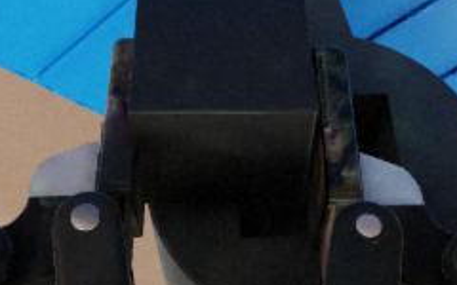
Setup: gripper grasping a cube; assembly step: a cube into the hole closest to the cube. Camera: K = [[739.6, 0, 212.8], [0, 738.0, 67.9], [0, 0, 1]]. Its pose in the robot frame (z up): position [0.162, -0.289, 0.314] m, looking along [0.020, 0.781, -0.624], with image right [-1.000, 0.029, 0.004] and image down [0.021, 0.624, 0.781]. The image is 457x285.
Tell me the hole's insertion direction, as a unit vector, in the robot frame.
[-0.01, 1.00, 0.00]
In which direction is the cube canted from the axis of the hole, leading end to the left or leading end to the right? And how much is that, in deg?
Left, 2 degrees
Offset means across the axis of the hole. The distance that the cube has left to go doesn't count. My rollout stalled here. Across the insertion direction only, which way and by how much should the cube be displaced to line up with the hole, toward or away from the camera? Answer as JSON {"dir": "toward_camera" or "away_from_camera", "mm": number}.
{"dir": "toward_camera", "mm": 4}
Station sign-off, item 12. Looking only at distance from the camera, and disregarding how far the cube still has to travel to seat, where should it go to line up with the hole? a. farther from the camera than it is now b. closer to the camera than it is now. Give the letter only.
b
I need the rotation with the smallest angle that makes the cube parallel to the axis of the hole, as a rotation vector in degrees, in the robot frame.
[0, 0, 2]
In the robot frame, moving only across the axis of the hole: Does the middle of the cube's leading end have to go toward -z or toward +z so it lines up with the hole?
+z
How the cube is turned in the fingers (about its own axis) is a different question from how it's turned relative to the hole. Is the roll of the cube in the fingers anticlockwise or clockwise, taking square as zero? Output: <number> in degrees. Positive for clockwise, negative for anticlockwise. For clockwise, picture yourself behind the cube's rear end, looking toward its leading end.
-1
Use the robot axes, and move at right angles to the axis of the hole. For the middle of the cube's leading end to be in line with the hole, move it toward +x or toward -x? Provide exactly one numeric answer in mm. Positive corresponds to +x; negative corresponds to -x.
-22
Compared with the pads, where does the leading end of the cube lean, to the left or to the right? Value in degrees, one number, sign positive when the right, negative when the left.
0
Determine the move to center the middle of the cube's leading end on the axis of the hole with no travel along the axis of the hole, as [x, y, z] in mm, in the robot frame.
[-22.3, -0.2, 5.8]
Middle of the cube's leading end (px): [221, 137]
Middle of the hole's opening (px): [318, 160]
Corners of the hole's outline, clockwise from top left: [235, 98], [387, 93], [414, 233], [239, 237]
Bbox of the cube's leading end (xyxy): [142, 78, 302, 204]
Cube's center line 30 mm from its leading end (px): [221, 56]
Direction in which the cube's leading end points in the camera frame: [0.01, 0.63, 0.78]
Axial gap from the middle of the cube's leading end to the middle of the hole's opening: 2 mm
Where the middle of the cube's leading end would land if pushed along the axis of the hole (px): [221, 142]
